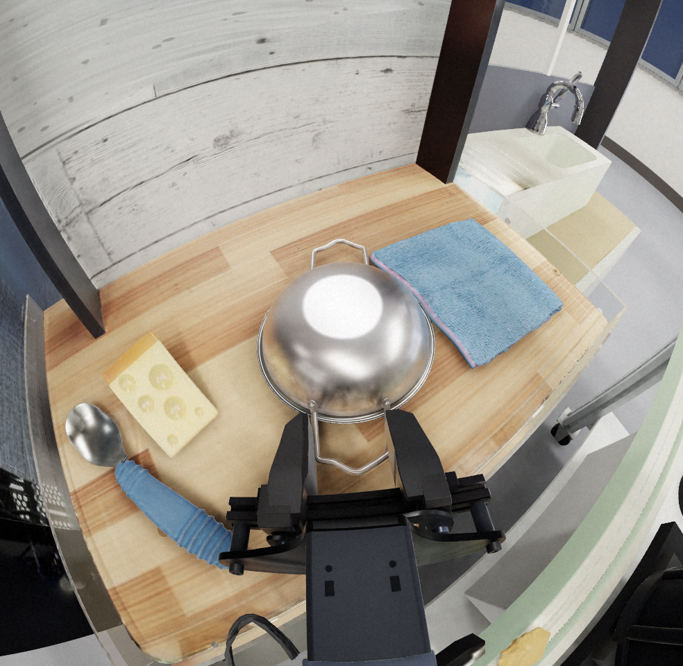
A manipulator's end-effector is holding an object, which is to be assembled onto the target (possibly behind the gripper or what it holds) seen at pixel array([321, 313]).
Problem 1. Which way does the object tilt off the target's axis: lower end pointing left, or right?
Right
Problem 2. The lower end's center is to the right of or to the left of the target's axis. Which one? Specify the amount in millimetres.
16 mm right
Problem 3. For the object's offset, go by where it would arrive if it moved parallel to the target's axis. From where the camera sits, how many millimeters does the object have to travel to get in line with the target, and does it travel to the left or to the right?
16 mm, to the left
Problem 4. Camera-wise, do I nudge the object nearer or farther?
farther
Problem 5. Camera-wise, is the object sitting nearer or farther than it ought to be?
nearer
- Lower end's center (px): [349, 336]
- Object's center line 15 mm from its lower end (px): [348, 320]
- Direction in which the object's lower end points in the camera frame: [0.00, 0.54, 0.84]
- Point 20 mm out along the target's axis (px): [321, 293]
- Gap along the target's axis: 15 mm
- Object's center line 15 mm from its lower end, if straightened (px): [351, 321]
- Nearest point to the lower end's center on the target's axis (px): [321, 298]
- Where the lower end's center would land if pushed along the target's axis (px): [348, 350]
